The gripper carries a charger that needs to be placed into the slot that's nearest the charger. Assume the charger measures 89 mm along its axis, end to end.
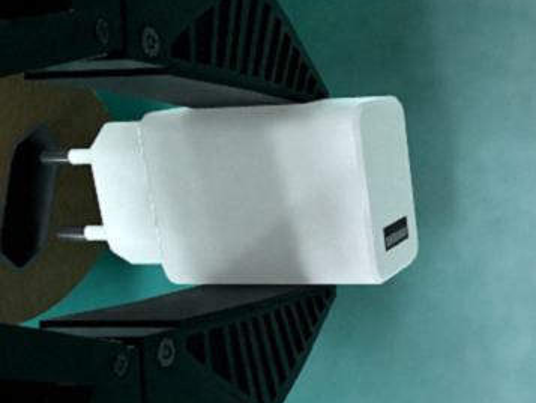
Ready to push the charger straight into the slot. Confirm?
Not yet. Tilt the charger's rear end 13 degrees toward the bottom of the picture and 5 degrees further from the camera, pivoting on its leading end. Shift the charger 1.9 mm toward the bottom of the picture. Then slide it straight in.
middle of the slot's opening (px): (29, 198)
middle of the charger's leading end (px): (50, 195)
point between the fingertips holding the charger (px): (278, 195)
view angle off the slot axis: 50 degrees
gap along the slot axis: 5.4 mm
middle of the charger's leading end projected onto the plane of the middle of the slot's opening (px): (30, 191)
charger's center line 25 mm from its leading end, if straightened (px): (141, 219)
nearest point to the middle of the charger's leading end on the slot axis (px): (49, 203)
